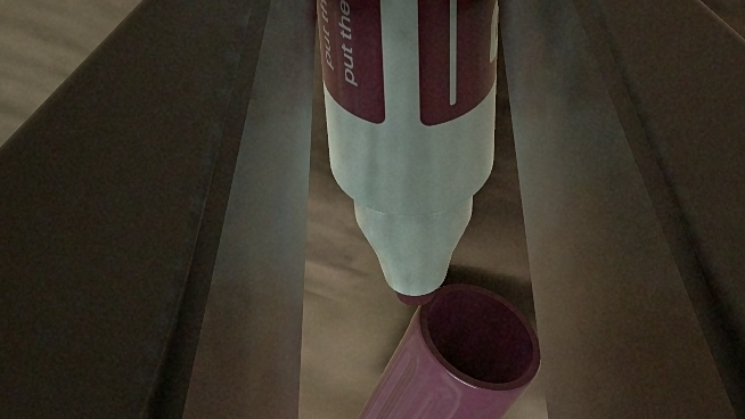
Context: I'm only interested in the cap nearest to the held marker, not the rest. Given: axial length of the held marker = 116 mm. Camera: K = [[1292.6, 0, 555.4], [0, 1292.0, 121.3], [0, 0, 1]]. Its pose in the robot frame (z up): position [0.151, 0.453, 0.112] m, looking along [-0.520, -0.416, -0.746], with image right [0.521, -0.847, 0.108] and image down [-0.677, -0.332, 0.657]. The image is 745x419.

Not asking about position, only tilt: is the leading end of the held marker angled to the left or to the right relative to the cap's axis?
Right
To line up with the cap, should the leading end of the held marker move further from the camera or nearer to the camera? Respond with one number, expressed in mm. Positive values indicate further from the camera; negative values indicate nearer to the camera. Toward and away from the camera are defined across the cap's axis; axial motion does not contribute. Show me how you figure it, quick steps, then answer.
Leading end at (416, 297), cap at (481, 335)
Gap along the axis ≈ 2.7 mm
Pushed straight in, it lands at (407, 312)
Its miss has a component of 20.4 px nearer to the camera
Scale that way ≈ 5.7 px/mm
Offset = 20.4 / 5.7 = 3.6 mm
=> 3.6
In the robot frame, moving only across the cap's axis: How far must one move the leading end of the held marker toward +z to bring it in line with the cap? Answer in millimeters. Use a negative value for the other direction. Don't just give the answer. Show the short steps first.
Move to the right ≈ 9.1 mm, along [0.08, -0.89, 0.45]
Move further from the camera ≈ 3.6 mm, along [0.03, -0.45, -0.89]
z: 9.1 × 0.45 + 3.6 × -0.89 = 0.9 mm
=> 0.9
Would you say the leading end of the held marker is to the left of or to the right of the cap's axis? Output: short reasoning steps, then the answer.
Leading end at (416, 297), cap at (481, 335)
Gap along the axis ≈ 2.7 mm
Pushed straight in, it lands at (407, 312)
Its miss has a component of 74.7 px to the left
Scale that way ≈ 8.22 px/mm
Offset = 74.7 / 8.22 = 9.1 mm
=> Left
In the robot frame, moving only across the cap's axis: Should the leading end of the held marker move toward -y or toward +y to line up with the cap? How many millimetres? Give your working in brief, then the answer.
Move to the right ≈ 9.1 mm, along [0.08, -0.89, 0.45]
Move further from the camera ≈ 3.6 mm, along [0.03, -0.45, -0.89]
y: 9.1 × -0.89 + 3.6 × -0.45 = -9.7 mm
=> 9.7 mm -y
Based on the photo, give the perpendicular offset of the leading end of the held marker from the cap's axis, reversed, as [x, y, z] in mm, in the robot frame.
[0.8, -9.7, 1.0]
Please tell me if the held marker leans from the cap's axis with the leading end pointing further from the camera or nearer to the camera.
Further
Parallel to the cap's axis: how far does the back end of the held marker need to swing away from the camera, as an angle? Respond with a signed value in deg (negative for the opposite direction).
15
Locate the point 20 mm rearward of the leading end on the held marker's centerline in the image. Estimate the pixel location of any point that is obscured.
(413, 183)
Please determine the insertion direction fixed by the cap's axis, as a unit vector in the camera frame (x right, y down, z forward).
[-0.45, 0.71, 0.54]
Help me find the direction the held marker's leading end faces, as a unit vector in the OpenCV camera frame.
[-0.06, 0.72, 0.69]
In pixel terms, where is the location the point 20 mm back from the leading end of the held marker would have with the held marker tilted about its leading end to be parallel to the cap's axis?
(486, 183)
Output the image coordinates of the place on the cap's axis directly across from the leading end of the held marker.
(490, 321)
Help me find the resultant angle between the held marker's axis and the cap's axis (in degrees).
24
